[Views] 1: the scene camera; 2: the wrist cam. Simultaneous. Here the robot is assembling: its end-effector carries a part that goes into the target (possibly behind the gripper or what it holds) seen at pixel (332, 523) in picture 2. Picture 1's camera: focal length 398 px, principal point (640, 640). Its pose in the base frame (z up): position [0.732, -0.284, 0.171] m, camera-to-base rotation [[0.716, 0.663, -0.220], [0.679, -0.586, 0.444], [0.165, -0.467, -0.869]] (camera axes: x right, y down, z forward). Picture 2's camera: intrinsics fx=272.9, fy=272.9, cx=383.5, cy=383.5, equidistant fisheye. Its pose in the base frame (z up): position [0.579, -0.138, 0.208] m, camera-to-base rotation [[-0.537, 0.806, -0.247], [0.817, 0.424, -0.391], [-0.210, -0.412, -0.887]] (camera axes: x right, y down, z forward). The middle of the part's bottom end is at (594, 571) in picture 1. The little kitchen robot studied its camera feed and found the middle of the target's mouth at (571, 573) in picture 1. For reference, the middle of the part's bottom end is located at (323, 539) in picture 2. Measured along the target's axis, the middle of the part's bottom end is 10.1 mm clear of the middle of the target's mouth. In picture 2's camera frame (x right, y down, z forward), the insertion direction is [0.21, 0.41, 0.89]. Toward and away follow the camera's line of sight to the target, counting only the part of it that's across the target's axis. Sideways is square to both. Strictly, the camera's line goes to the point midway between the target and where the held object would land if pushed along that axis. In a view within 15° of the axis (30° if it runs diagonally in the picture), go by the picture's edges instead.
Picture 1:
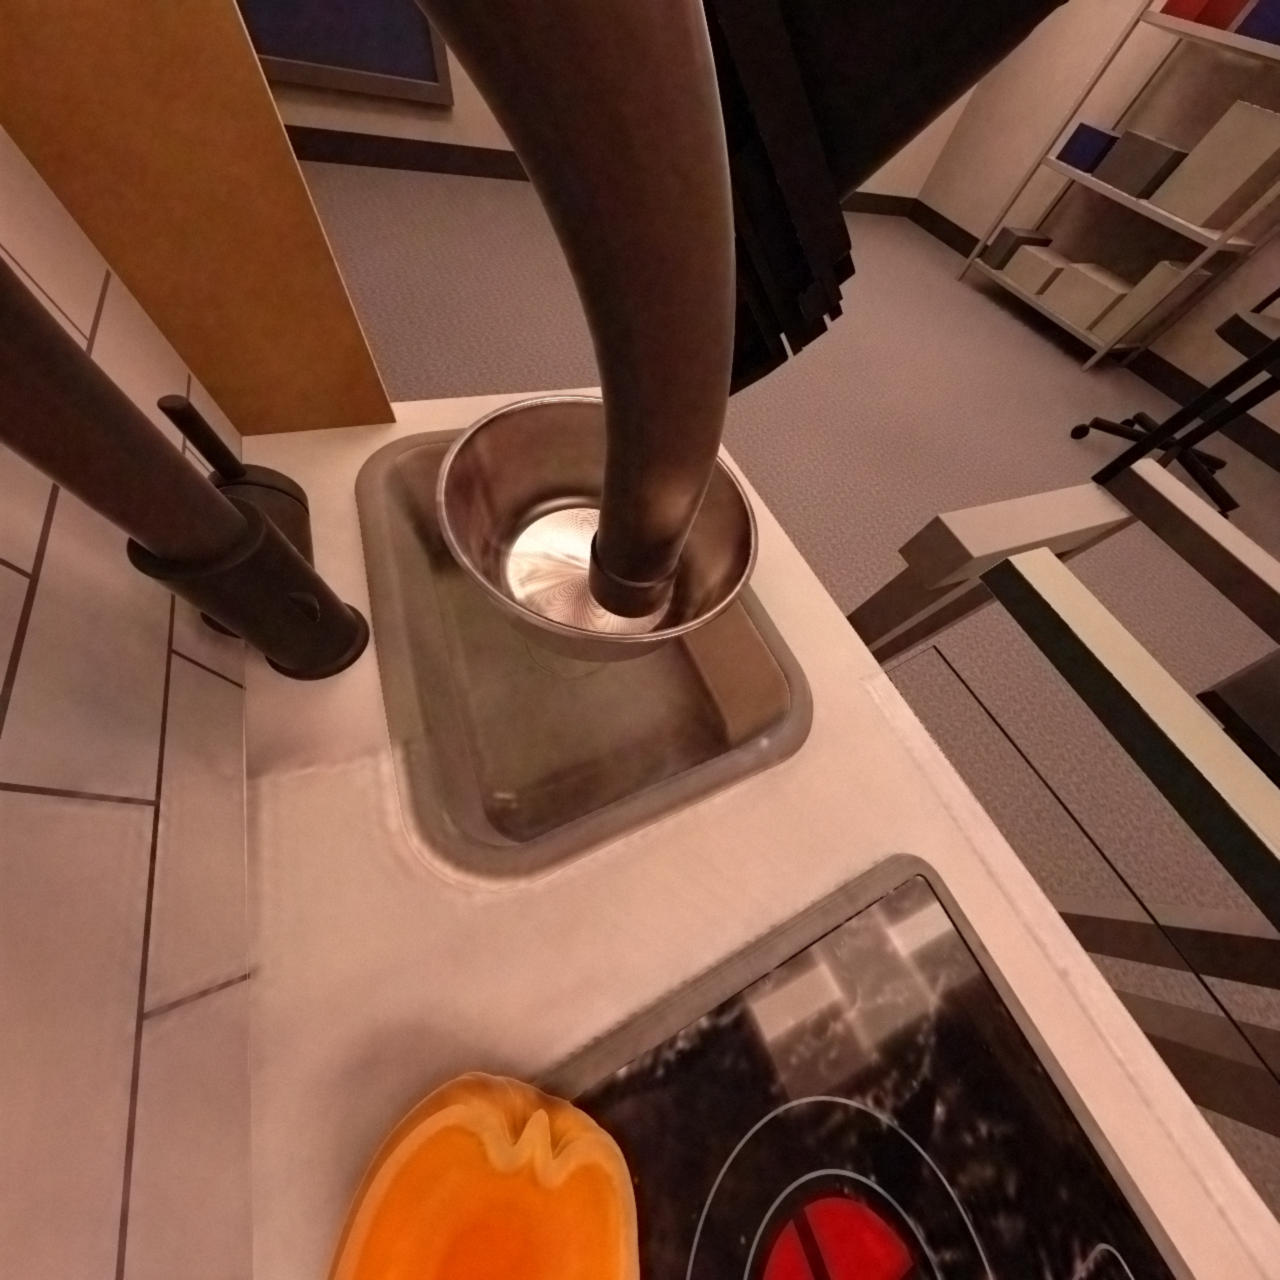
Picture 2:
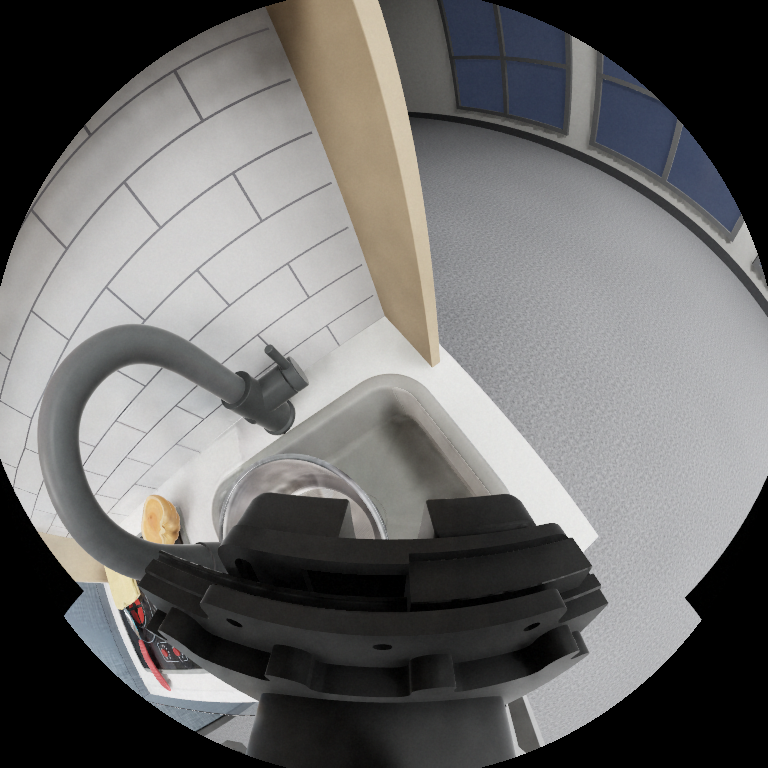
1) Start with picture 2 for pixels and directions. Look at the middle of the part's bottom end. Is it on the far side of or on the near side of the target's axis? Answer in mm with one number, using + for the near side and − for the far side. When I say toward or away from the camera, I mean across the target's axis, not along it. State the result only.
-6.1
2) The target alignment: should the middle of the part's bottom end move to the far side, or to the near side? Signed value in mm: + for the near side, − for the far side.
+6.1
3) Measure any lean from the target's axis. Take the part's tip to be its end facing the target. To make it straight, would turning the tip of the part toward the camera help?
No
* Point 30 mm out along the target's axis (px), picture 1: (572, 532)
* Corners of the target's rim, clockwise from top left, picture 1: (364, 448), (632, 419), (815, 721), (449, 884)
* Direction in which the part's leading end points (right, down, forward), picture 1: [-0.23, 0.43, 0.87]
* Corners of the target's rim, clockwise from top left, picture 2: (210, 498), (393, 368), (517, 525), (283, 648)
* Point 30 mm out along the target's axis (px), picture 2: (315, 526)
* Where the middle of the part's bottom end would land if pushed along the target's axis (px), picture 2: (329, 538)
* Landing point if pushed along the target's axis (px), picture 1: (593, 584)
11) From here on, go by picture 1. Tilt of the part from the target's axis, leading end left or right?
Left
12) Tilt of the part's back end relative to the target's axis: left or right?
Right
